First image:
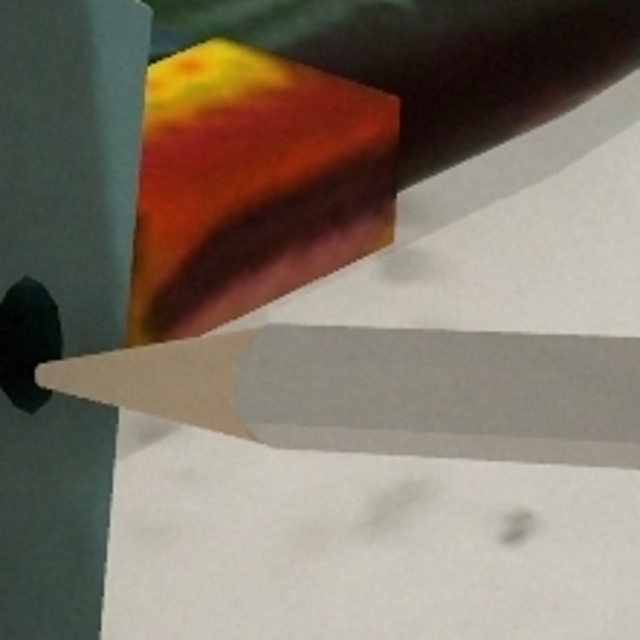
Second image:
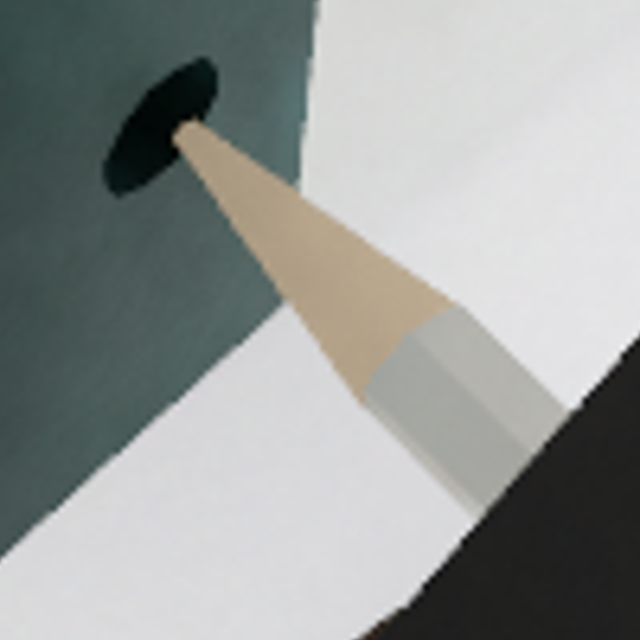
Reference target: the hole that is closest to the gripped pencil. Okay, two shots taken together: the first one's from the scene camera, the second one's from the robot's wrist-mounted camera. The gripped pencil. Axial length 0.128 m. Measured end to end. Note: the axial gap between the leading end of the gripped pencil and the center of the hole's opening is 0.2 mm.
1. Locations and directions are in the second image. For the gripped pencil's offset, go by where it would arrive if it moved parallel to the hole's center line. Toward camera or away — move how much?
1.8 mm toward the camera.
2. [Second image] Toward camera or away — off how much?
1.8 mm away from the camera.
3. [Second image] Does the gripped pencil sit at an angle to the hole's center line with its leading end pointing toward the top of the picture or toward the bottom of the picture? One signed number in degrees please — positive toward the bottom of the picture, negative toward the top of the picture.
-7
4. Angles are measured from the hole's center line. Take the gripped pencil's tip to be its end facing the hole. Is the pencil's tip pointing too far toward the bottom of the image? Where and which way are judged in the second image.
No
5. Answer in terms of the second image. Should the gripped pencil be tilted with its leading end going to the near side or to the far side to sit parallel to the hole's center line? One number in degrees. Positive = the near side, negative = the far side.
0
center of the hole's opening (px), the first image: [28, 345]
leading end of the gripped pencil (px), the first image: [42, 375]
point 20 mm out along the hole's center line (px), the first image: [383, 343]
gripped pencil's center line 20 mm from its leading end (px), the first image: [372, 390]
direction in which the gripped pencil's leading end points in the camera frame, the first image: [-0.83, -0.08, 0.55]
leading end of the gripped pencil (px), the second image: [185, 130]
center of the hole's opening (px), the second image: [161, 127]
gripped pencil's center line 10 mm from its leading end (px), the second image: [347, 291]
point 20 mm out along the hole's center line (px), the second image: [534, 413]
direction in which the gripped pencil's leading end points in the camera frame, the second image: [-0.71, -0.68, 0.17]
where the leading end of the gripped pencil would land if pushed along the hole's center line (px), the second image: [182, 128]
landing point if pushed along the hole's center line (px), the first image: [39, 375]
